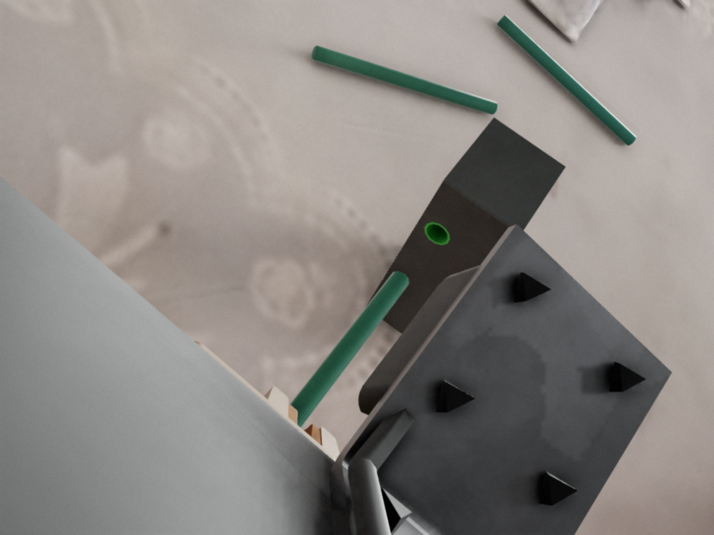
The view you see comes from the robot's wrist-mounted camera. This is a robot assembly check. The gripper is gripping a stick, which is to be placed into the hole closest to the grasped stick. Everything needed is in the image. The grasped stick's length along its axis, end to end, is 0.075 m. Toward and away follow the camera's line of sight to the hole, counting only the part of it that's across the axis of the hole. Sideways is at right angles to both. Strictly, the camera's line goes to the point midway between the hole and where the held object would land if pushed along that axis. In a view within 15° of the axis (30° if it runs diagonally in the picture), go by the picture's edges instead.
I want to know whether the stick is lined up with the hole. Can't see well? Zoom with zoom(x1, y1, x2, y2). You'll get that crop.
zoom(310, 210, 470, 370)
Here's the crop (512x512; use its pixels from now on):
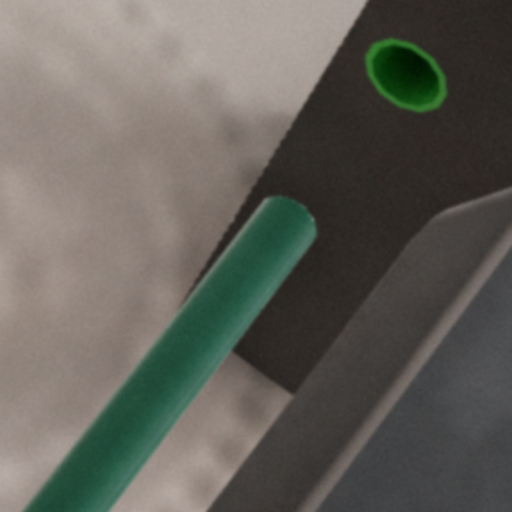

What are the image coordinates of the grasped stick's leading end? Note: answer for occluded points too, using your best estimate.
(291, 217)

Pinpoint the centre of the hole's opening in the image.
(405, 75)

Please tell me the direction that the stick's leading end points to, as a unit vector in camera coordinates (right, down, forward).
[0.52, -0.63, 0.58]

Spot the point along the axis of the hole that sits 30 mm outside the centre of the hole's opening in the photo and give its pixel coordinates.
(222, 316)

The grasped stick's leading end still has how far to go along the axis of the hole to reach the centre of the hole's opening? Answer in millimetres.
17 mm

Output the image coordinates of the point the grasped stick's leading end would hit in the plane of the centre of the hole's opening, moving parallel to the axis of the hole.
(389, 88)

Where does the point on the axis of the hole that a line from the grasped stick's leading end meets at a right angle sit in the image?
(306, 205)

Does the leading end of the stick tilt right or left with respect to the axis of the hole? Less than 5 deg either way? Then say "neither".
neither

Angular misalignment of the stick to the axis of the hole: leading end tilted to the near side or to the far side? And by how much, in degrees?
near side, 0.7 deg
